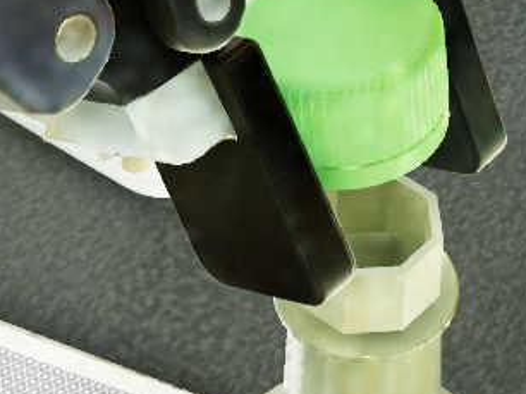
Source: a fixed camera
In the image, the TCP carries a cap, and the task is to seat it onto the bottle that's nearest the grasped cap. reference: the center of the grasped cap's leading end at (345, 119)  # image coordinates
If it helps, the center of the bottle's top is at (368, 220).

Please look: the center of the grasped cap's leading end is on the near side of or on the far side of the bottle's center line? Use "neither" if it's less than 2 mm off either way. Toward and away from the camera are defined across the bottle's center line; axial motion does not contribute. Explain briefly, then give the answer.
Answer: Bottom at (345, 119), bottle at (368, 220)
Gap along the axis ≈ 27.1 mm
Pushed straight on, it lands at (342, 260)
Its miss has a component of 40.7 px to the near side
Scale that way ≈ 5.52 px/mm
Offset = 40.7 / 5.52 = 7.4 mm
So: near side

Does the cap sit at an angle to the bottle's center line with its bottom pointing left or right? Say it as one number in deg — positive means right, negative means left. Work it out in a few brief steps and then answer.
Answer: Bottom at (345, 119)
10 mm back along its center line: (339, 59)
If it were straight, that would be at (347, 62)
The difference has a component of 7.5 px left
At about 8.16 px/mm, that's 7.5 / 8.16 = 0.9 mm
Its top leans asin(0.9 / 10) = 5° that way, so its bottom points right
So: +5

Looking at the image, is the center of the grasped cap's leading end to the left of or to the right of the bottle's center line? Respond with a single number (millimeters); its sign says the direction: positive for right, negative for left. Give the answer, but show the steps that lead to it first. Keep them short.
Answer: Bottom at (345, 119), bottle at (368, 220)
Gap along the axis ≈ 27.1 mm
Pushed straight on, it lands at (342, 260)
Its miss has a component of 25.4 px left
Scale that way ≈ 7.38 px/mm
Offset = 25.4 / 7.38 = 3.4 mm
So: -3.4

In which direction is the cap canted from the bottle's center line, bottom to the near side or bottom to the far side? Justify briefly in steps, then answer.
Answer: If it were straight, the cap would be seen about 44° from end-on
It's seen about 49° from end-on
Its top leans 49 - 44 = 5° to the far side, so its bottom points to the near side
So: near side
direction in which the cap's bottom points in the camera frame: [0.00, 0.73, 0.68]
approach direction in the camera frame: [-0.09, 0.68, 0.72]
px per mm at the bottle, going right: 7.3
